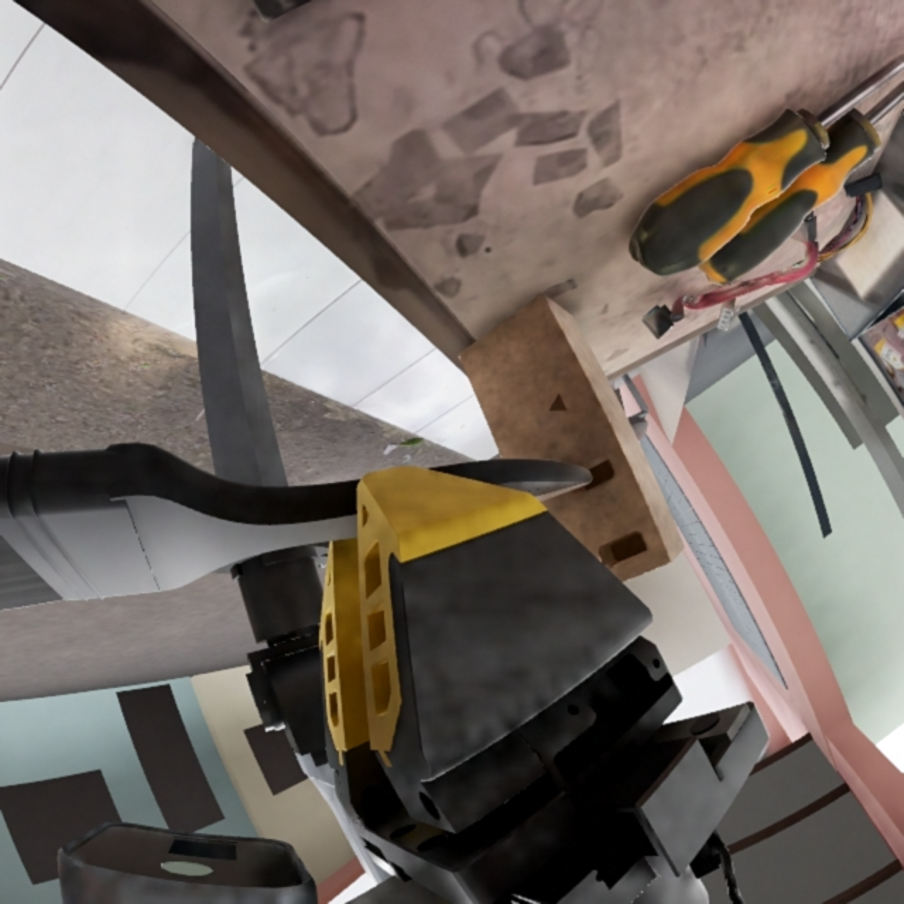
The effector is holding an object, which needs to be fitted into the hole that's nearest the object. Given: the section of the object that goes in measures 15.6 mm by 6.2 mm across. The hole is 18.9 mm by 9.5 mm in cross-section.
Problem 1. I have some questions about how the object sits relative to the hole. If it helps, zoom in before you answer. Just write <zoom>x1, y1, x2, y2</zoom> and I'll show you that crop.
<zoom>500, 390, 650, 540</zoom>
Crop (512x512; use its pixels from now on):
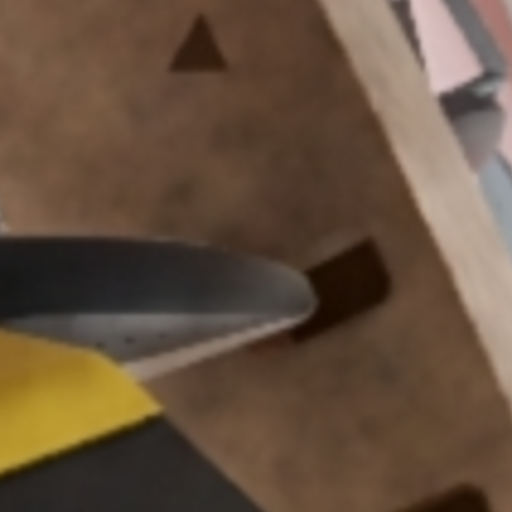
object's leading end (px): (303, 294)
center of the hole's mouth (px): (310, 292)
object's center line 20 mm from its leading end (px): (180, 314)
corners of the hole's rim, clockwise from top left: (224, 290), (364, 217), (399, 294), (256, 365)
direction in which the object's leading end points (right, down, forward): [0.83, -0.07, 0.55]
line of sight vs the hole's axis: 19 degrees
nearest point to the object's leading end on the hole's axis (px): (303, 293)
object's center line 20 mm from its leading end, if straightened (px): (237, 297)
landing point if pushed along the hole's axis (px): (310, 294)

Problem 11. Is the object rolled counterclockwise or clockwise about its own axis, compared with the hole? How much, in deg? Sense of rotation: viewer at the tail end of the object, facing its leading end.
6 degrees counterclockwise

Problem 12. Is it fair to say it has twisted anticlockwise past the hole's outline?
Yes

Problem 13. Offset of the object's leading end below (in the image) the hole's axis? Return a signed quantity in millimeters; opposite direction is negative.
0.1

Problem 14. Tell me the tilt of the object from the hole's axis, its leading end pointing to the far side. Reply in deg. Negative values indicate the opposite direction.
-20

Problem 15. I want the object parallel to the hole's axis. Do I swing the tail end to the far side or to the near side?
near side

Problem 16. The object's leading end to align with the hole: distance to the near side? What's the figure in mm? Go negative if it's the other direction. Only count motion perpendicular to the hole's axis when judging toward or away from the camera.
0.0

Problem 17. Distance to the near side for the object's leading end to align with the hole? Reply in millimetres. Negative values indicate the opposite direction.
0.0
